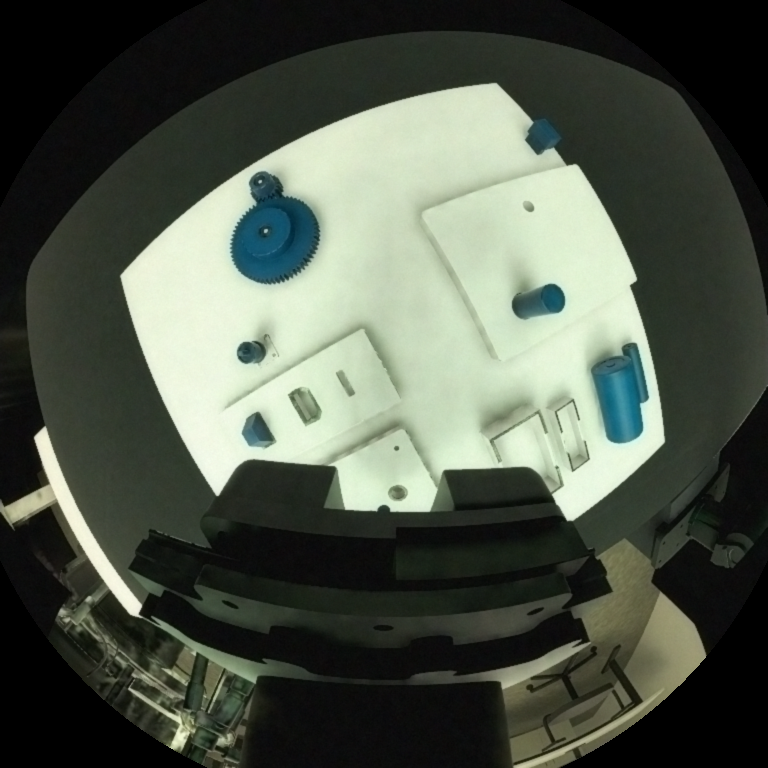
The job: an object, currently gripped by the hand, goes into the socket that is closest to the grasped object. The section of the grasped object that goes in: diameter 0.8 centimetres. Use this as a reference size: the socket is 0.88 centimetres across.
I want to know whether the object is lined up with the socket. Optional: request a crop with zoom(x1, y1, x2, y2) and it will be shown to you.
zoom(340, 430, 440, 530)
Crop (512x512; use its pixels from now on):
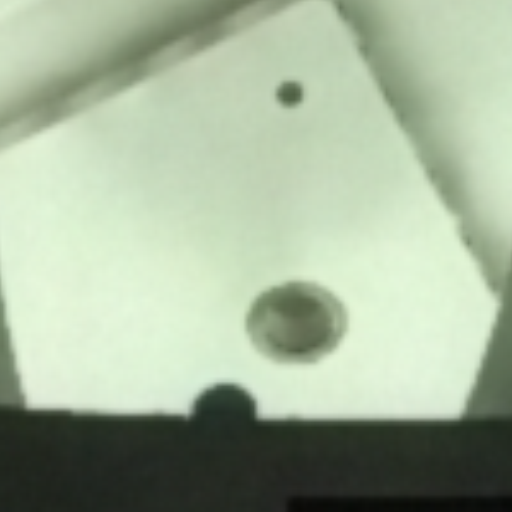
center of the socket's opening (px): [298, 323]
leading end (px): [224, 411]
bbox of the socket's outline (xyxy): [264, 293, 332, 352]
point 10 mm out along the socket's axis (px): [302, 361]
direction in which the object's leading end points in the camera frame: [0.00, 0.02, 1.00]
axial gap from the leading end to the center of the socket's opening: 17 mm
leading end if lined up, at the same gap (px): [305, 391]
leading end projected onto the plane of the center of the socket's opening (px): [223, 342]

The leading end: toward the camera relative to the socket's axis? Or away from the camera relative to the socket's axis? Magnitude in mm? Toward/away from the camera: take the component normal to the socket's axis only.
away, 2 mm

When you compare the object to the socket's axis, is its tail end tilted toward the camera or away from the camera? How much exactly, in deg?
Hard to tell from this view: probably between 24 deg toward and 17 deg away. A closer look or another angle would help.

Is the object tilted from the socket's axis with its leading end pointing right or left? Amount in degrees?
Hard to tell from this view: probably between 11 deg left and 31 deg right. I'd look again from closer, or from another side.
